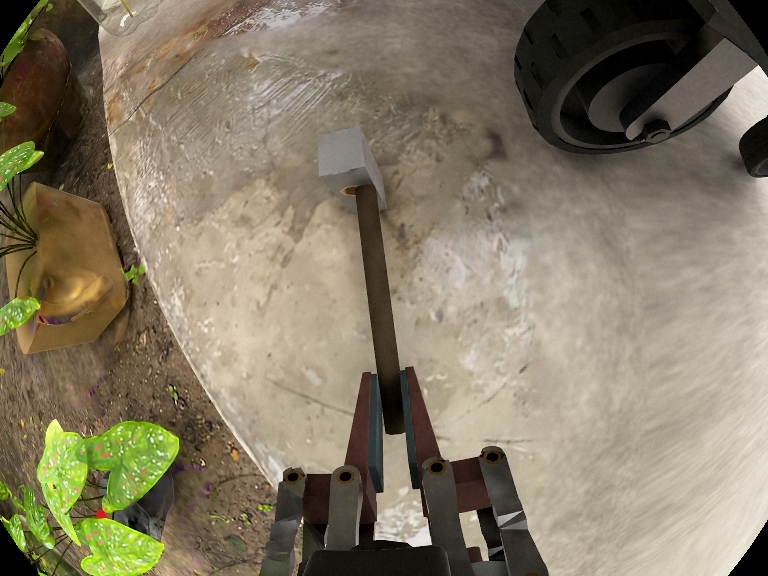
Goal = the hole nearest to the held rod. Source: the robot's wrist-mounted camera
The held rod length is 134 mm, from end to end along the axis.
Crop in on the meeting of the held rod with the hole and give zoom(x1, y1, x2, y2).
zoom(310, 160, 410, 260)
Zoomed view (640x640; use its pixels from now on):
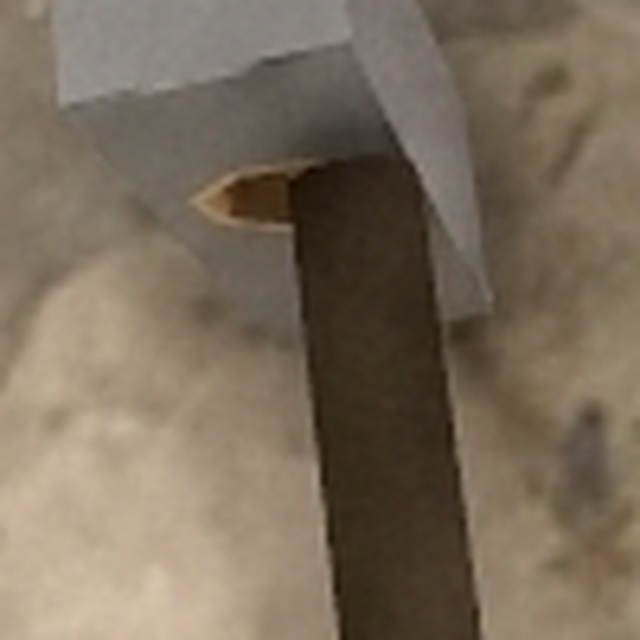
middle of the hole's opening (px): (289, 196)
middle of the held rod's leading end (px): (354, 179)
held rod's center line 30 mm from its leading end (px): (395, 507)
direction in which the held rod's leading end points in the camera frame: [-0.13, -0.99, 0.09]
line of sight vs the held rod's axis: 66°
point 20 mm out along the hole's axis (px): (312, 400)
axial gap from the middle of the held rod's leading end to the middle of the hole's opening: 0.0031 m
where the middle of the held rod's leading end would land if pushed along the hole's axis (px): (350, 147)
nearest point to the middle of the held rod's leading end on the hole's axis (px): (293, 227)
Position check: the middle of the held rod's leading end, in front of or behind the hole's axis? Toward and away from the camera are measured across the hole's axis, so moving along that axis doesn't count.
in front
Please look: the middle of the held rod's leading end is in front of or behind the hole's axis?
in front
